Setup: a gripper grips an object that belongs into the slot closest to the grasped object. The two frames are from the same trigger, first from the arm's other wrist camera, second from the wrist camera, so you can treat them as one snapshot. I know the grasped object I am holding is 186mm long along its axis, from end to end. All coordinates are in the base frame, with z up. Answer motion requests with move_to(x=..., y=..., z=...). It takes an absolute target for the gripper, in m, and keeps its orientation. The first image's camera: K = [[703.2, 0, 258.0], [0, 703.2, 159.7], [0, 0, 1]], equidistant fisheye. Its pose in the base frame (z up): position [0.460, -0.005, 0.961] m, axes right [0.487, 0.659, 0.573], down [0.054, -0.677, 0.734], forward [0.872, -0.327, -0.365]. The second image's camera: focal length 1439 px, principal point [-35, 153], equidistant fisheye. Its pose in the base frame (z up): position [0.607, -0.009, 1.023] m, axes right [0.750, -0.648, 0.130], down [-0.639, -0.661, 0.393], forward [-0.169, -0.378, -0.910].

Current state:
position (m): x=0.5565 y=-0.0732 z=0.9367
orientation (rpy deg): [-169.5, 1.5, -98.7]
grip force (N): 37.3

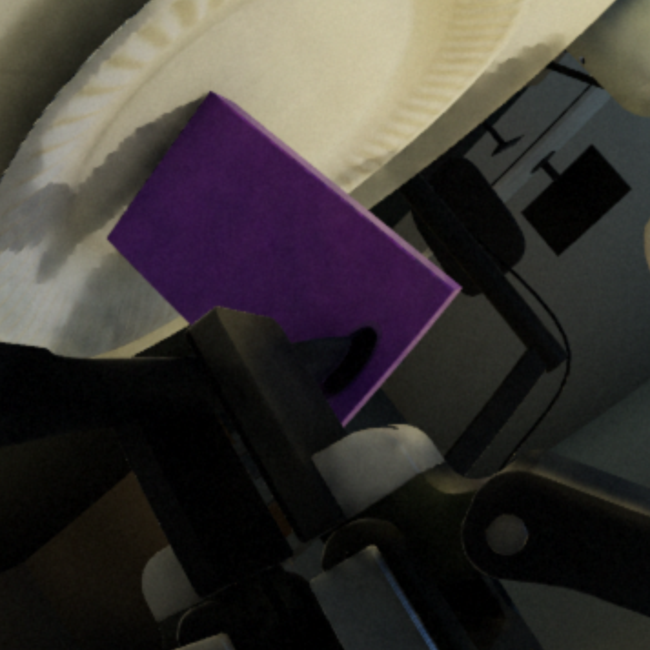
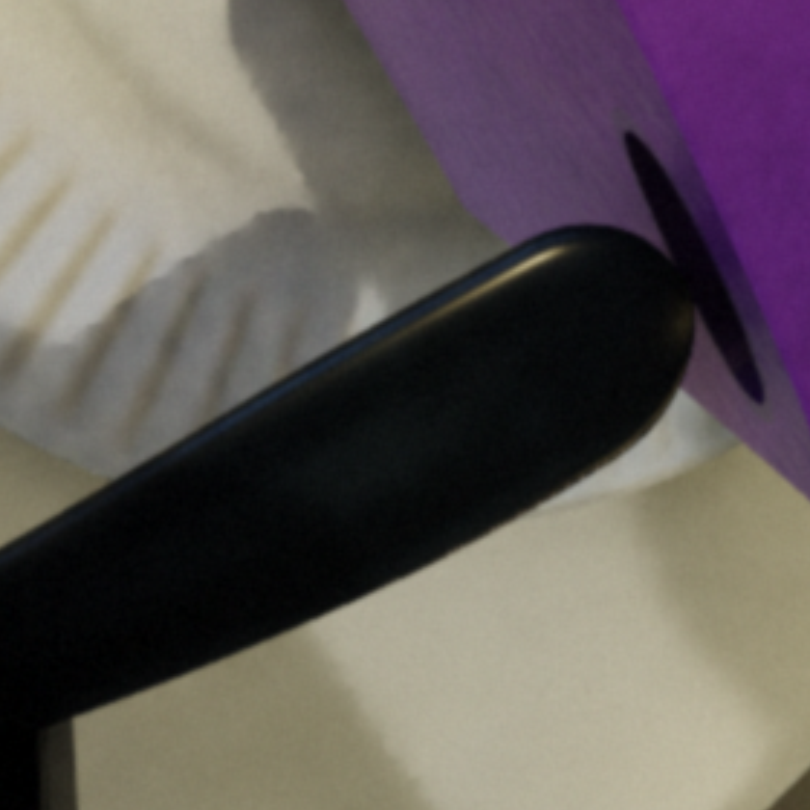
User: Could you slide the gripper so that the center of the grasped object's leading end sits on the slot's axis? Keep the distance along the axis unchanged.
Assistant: move_to(x=0.5567, y=-0.0720, z=0.9381)
